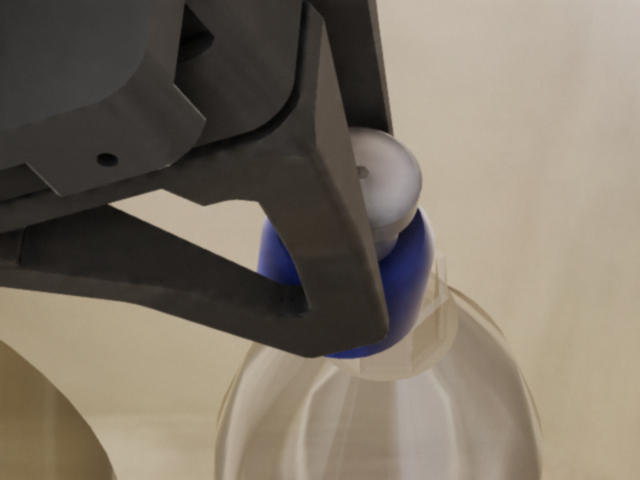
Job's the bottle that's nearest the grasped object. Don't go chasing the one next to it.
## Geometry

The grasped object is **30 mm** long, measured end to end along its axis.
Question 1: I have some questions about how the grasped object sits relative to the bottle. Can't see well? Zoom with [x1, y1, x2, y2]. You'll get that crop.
[140, 70, 530, 460]
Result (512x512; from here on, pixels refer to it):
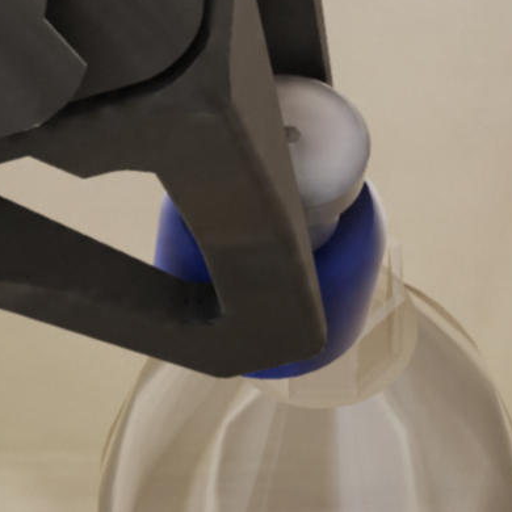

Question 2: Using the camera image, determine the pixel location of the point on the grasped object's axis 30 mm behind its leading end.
(289, 134)

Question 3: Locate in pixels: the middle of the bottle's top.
(321, 273)

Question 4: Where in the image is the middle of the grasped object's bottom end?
(262, 284)

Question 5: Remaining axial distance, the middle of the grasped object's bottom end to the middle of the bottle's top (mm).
3.3 mm

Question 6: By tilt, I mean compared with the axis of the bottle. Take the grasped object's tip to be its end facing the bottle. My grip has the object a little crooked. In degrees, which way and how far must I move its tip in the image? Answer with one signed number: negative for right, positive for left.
-5°

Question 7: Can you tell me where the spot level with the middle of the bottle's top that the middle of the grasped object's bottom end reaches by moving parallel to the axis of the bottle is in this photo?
(262, 300)

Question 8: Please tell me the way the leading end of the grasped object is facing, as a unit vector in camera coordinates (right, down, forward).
[-0.09, 0.57, 0.82]

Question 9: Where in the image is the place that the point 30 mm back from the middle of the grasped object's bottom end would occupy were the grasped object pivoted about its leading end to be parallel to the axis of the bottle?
(263, 132)

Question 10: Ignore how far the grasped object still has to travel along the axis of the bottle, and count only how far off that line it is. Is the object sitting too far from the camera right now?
No

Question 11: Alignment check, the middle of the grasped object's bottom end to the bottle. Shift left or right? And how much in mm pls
right, 6.9 mm

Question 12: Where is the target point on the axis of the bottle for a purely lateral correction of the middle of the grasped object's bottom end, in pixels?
(321, 257)
